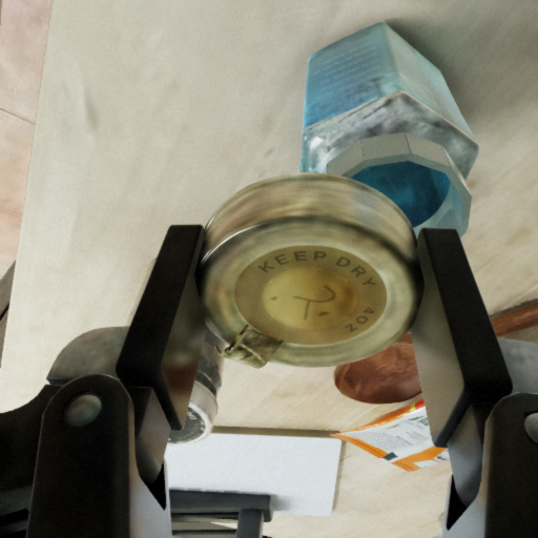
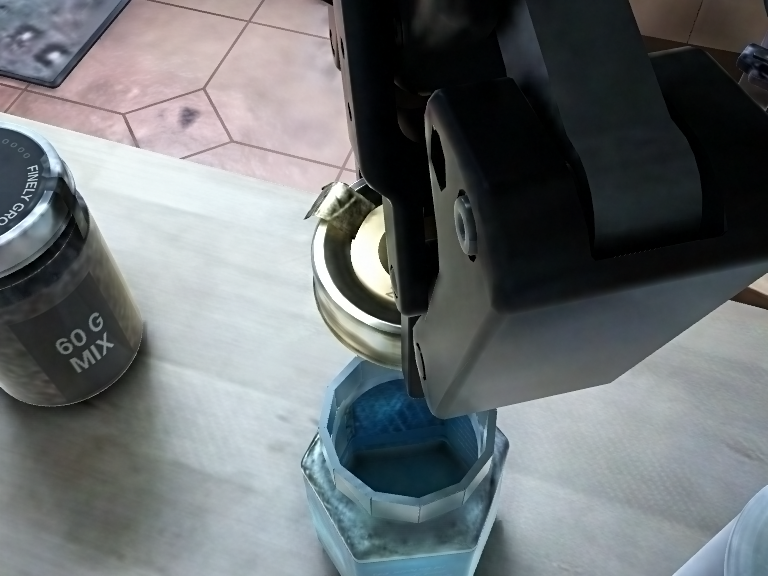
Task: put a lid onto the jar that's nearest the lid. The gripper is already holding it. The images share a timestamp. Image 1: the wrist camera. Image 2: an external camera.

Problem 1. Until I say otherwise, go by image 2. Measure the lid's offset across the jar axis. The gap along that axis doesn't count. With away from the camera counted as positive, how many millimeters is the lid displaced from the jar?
23.6 mm
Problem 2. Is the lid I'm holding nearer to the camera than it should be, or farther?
It's farther than it should be.
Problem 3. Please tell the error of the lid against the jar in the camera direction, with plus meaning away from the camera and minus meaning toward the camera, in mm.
+23.6 mm
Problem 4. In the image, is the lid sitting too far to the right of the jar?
Yes
